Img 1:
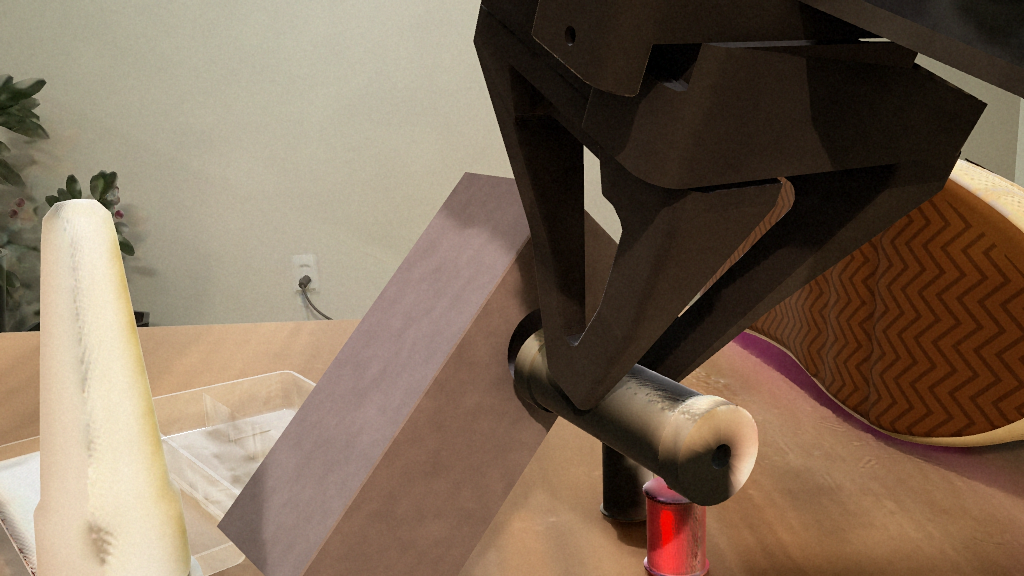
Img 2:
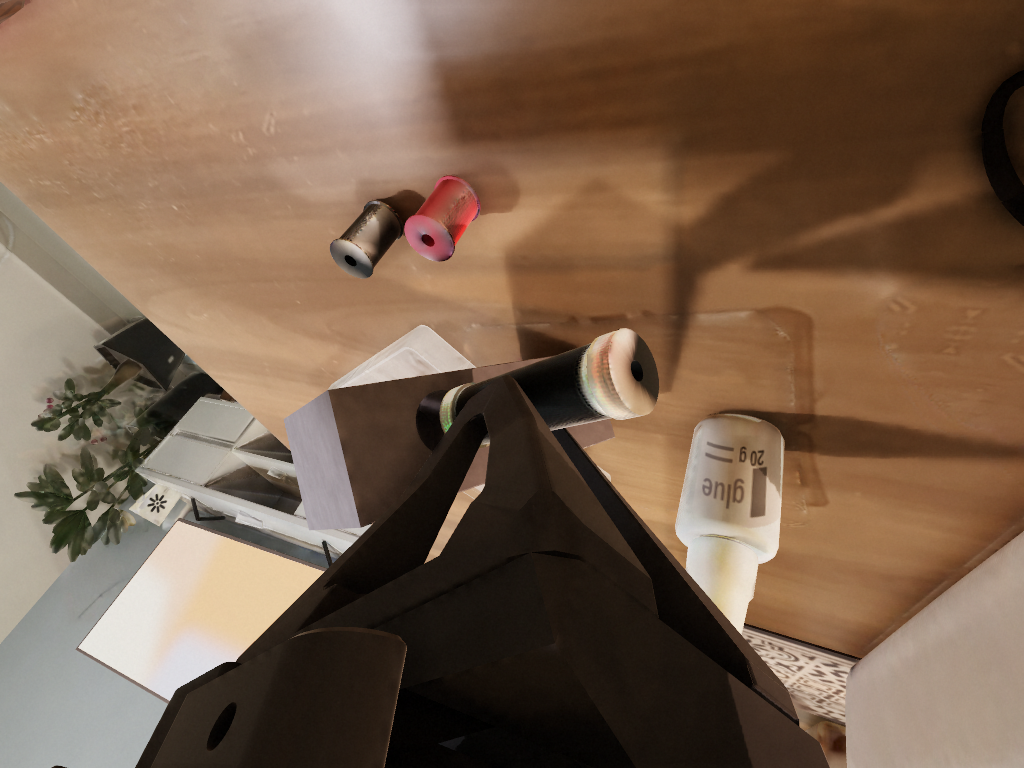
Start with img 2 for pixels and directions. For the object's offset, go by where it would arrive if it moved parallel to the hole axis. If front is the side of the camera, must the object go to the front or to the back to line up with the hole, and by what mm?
To the front, 3.3 mm.

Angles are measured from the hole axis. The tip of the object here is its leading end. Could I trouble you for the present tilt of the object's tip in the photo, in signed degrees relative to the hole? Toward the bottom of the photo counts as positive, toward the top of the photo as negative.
-2°

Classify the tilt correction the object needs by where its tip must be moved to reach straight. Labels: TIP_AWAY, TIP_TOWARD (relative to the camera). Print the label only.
TIP_AWAY
